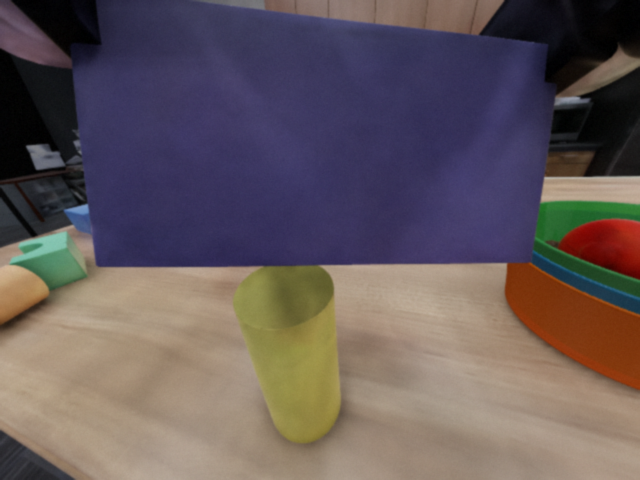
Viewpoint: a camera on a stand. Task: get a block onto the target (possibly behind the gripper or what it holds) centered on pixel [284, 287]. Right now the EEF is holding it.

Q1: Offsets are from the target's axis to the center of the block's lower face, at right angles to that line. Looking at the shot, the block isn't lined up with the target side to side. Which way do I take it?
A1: Left
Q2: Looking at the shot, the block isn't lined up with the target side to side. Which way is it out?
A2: Right
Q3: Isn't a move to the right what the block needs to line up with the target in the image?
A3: No
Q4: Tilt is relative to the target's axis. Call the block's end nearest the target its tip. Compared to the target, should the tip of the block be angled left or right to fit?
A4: Right.
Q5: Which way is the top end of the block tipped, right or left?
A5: It's tipped right.
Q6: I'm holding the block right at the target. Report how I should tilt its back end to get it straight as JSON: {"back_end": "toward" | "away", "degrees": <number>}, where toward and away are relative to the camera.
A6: {"back_end": "toward", "degrees": 20}
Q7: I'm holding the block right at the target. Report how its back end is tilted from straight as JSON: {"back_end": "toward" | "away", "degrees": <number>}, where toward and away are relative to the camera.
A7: {"back_end": "away", "degrees": 20}
